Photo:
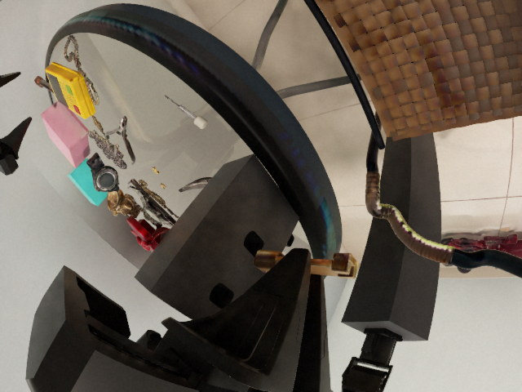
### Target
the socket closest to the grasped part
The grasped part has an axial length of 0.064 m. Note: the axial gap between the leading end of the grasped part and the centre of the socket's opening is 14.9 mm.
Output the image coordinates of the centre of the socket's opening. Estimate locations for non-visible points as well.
[253, 243]

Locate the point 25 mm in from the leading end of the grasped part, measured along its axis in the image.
[291, 264]

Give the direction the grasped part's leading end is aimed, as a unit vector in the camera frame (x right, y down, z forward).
[-0.75, 0.09, 0.66]

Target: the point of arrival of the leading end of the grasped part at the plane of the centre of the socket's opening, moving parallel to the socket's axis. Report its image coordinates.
[245, 258]

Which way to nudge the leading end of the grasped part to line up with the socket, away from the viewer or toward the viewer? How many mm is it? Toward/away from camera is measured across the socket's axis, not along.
6 mm away

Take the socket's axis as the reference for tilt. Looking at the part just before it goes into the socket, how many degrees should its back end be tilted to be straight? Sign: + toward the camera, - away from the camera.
+5°

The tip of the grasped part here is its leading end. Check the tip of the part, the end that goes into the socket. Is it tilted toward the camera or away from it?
Toward the camera
